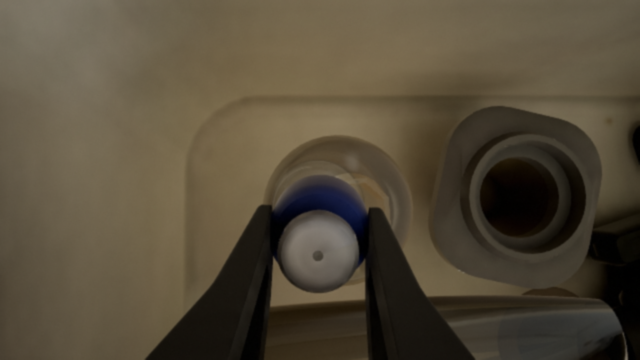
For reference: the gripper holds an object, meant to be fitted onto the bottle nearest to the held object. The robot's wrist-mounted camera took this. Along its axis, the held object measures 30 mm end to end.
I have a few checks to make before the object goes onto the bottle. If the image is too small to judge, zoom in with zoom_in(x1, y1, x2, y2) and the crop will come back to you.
zoom_in(180, 80, 450, 350)
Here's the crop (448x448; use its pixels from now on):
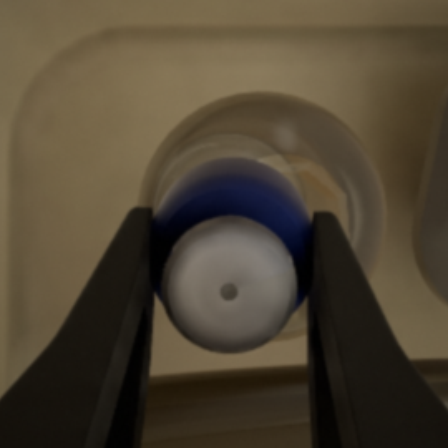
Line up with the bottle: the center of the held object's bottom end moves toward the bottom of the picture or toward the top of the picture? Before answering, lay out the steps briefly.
Leading end at (232, 234), bottle at (291, 221)
Gap along the axis ≈ 3.5 mm
Pushed straight on, it lands at (231, 234)
Its miss has a component of 12.7 px toward the bottom of the picture
Scale that way ≈ 5.84 px/mm
Offset = 12.7 / 5.84 = 2.2 mm
=> Up
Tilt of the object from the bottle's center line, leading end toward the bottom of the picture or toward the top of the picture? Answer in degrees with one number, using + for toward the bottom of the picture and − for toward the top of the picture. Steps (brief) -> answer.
Leading end at (232, 234)
30 mm back along its center line: (228, 292)
If it were straight, that would be at (247, 243)
The difference has a component of 49.4 px toward the bottom of the picture
At about 7.5 px/mm, that's 49.4 / 7.5 = 6.6 mm
Its back end leans asin(6.6 / 30) = 13° that way, so its leading end points toward the top of the picture
=> -13
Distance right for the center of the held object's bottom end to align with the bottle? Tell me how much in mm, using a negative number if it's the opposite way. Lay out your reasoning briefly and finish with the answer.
Leading end at (232, 234), bottle at (291, 221)
Gap along the axis ≈ 3.5 mm
Pushed straight on, it lands at (231, 234)
Its miss has a component of 59.9 px left
Scale that way ≈ 5.8 px/mm
Offset = 59.9 / 5.8 = 10.3 mm
=> 10.3
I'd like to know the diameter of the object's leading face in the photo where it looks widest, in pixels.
158
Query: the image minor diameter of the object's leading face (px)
152
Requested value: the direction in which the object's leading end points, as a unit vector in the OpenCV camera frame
[0.02, -0.18, 0.98]
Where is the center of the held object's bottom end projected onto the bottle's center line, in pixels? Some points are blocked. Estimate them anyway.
(294, 221)
